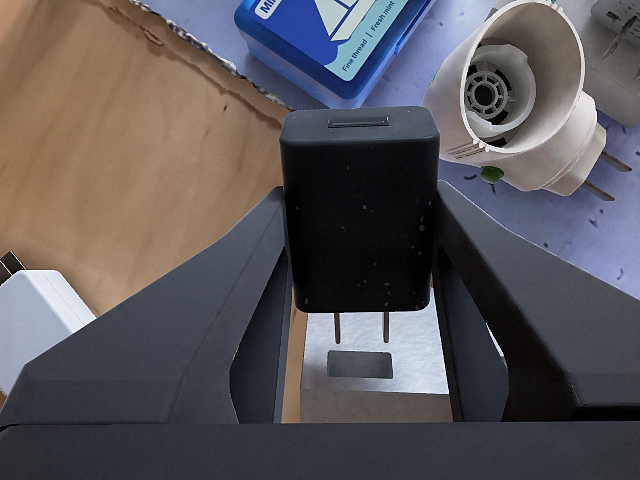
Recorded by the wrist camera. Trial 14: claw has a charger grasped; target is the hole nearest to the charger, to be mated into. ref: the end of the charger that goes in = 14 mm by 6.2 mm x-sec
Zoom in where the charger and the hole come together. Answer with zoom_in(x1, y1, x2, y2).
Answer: zoom_in(240, 160, 510, 430)
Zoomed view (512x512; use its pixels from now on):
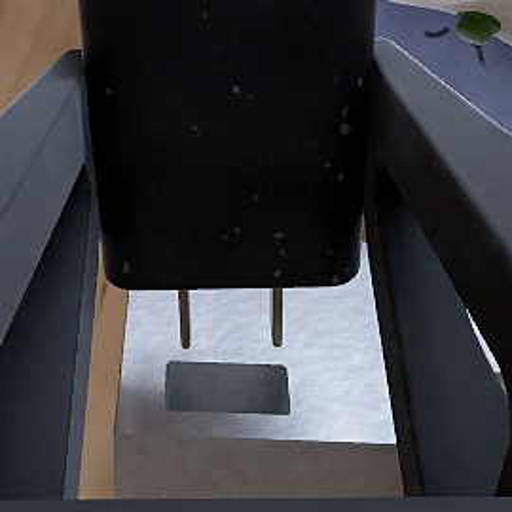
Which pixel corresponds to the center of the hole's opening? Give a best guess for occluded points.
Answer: [226, 387]
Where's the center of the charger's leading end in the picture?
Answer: [230, 334]
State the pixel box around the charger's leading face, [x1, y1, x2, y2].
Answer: [180, 319, 282, 350]
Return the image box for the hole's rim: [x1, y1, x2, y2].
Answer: [163, 360, 291, 415]
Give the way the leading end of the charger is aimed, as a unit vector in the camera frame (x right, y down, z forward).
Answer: [0.05, 0.85, 0.53]
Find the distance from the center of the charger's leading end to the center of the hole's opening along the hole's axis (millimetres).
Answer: 10.7 mm
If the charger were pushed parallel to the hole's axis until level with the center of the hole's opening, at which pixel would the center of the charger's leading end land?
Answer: [227, 390]
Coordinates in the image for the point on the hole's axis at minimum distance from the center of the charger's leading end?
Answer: [230, 331]
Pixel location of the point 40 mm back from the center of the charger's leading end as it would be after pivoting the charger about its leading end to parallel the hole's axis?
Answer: [245, 82]
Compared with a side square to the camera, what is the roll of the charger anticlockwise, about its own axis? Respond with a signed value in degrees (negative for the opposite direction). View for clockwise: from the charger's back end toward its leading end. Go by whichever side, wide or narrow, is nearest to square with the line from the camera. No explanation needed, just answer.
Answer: 1
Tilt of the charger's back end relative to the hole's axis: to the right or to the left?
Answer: Left
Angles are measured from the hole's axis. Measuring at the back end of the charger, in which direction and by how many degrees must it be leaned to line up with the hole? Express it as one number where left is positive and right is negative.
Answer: -3°
